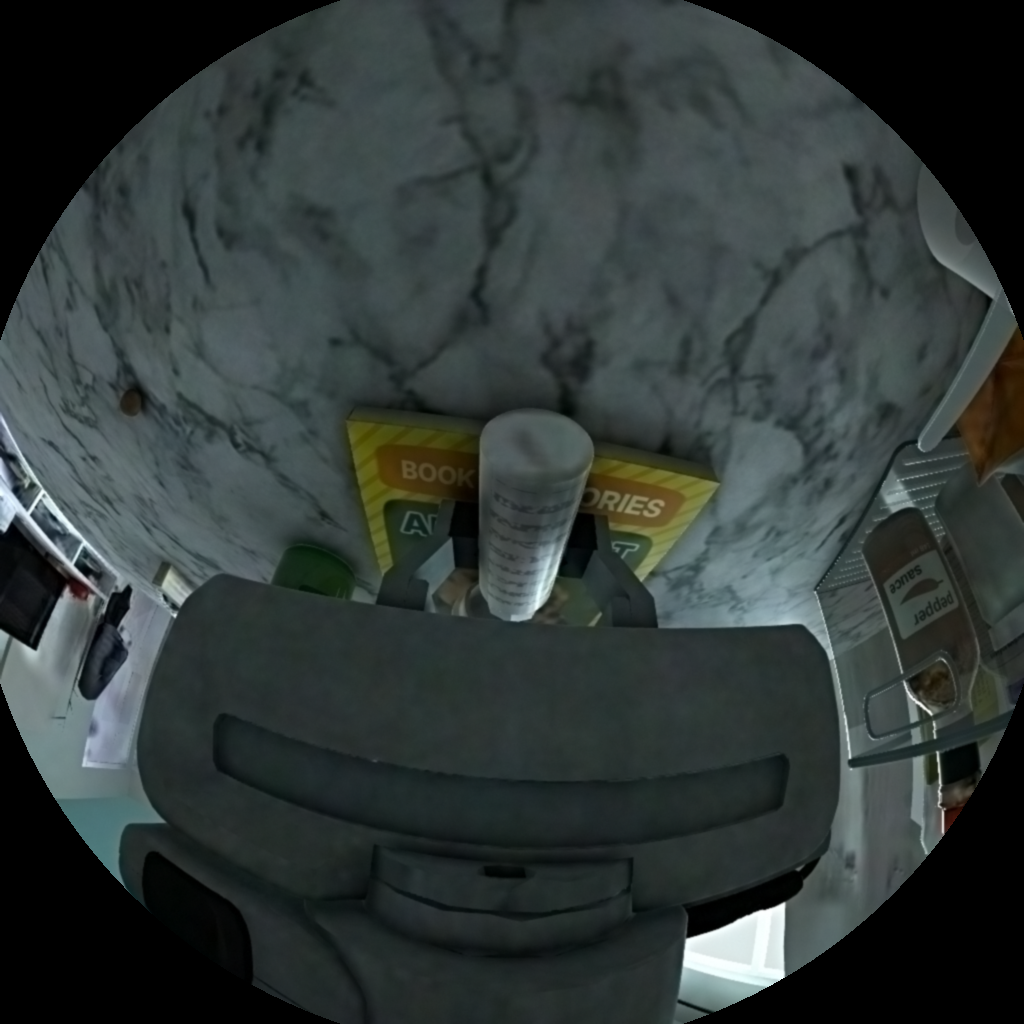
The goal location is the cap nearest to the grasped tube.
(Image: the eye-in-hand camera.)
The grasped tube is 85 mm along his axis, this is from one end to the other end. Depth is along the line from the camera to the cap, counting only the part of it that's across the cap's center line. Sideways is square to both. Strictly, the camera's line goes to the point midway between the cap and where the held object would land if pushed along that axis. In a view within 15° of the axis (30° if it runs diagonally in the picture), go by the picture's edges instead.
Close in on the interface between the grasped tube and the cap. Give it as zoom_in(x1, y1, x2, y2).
zoom_in(400, 420, 680, 700)
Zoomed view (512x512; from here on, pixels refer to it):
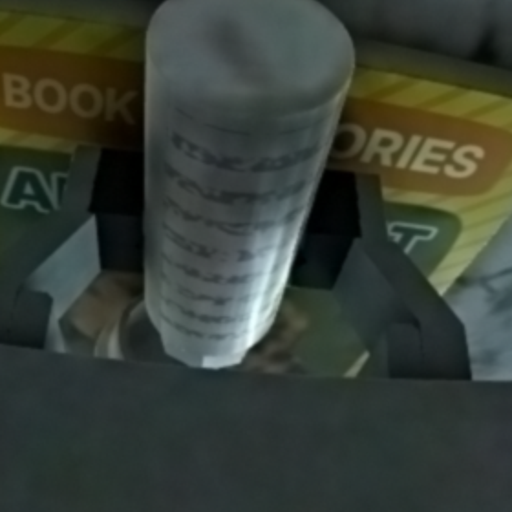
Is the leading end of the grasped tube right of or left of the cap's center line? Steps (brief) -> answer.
Leading end at (207, 325), cap at (176, 339)
Gap along the axis ≈ 10.2 mm
Pushed straight in, it lands at (193, 343)
Its miss has a component of 16.1 px right
Scale that way ≈ 4.1 px/mm
Offset = 16.1 / 4.1 = 3.9 mm
Answer: right
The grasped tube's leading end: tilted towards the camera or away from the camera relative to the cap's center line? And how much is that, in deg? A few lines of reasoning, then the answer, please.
Leading end at (207, 325)
50 mm back along its center line: (228, 193)
If it were straight, that would be at (301, 202)
The difference has a component of 29.0 px towards the camera
At about 4.12 px/mm, that's 29.0 / 4.12 = 7.0 mm
Its tail end leans asin(7.0 / 50) = 8° that way, so its leading end points away from the camera
Answer: 8° away
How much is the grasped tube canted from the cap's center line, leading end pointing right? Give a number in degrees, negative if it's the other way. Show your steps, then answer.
Leading end at (207, 325)
50 mm back along its center line: (228, 193)
If it were straight, that would be at (301, 202)
The difference has a component of 63.6 px left
At about 5.74 px/mm, that's 63.6 / 5.74 = 11.1 mm
Its tail end leans asin(11.1 / 50) = 13° that way, so its leading end points right
Answer: 13
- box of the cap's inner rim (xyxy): [125, 293, 224, 387]
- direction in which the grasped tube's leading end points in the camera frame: [-0.07, 0.64, 0.76]
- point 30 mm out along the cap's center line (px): (218, 280)
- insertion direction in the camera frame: [-0.33, 0.61, 0.72]
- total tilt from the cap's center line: 15°
